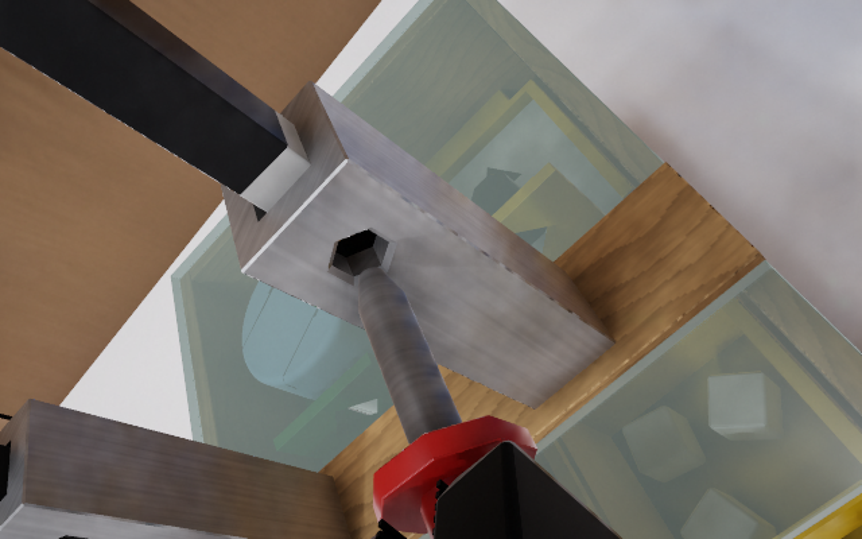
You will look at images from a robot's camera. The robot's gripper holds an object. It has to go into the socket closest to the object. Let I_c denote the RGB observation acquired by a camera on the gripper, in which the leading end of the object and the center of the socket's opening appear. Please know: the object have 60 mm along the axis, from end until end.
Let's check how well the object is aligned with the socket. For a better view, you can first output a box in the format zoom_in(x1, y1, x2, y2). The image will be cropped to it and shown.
zoom_in(180, 140, 520, 480)
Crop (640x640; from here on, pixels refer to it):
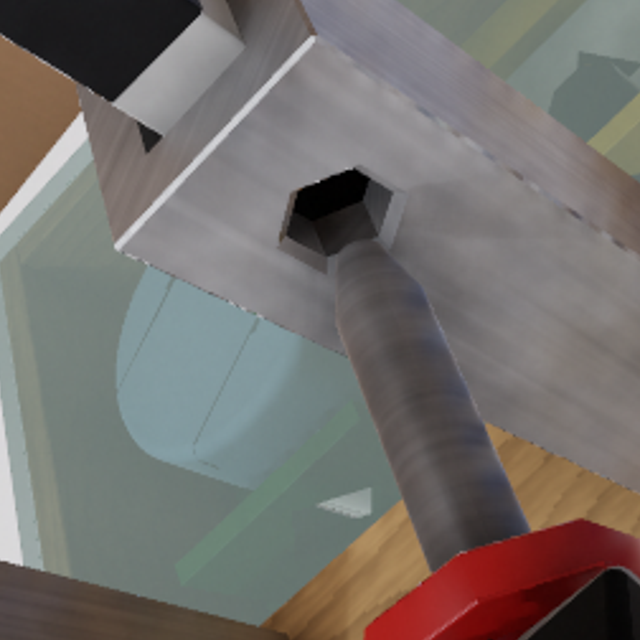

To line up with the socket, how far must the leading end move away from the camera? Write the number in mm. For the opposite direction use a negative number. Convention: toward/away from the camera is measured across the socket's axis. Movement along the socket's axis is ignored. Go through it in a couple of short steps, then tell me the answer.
Leading end at (358, 254), socket at (342, 220)
Gap along the axis ≈ 5.3 mm
Pushed straight in, it lands at (336, 204)
Its miss has a component of 16.9 px towards the camera
Scale that way ≈ 10.61 px/mm
Offset = 16.9 / 10.61 = 1.6 mm
So: 1.6

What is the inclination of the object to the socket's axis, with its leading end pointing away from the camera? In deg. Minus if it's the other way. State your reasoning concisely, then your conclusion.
If it were straight, the object would be seen about 45° from end-on
It's seen about 50° from end-on
Its rear end leans 50 - 45 = 5° away from the camera, so its leading end points towards the camera
So: -5
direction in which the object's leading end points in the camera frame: [-0.34, -0.70, 0.63]
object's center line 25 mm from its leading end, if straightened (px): (490, 560)
